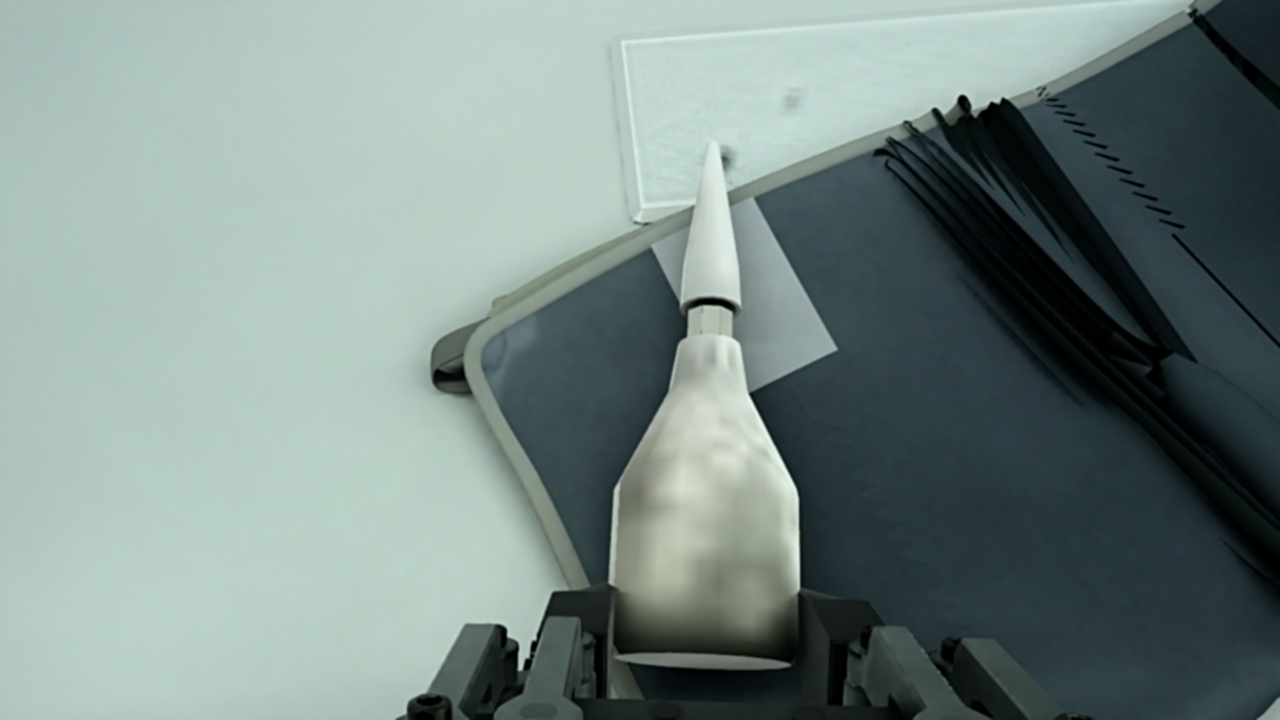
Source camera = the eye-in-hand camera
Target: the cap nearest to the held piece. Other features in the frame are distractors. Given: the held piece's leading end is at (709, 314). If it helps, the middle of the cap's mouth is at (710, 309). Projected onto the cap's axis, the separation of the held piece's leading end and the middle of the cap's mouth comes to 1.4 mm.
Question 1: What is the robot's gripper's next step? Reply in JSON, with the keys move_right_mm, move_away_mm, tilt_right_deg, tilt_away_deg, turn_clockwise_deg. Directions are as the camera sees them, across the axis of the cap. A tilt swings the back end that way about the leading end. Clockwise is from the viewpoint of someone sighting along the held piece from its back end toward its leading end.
{"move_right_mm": 0.1, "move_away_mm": 0.1, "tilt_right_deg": 0, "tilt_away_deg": -1, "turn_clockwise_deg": 0}
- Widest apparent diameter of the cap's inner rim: 52 px
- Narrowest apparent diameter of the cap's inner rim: 23 px
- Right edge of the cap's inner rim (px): (736, 310)
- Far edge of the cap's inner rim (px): (710, 321)
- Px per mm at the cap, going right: 3.9
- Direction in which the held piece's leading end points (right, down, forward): [0.05, -0.93, 0.38]
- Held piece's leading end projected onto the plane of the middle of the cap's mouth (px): (710, 309)
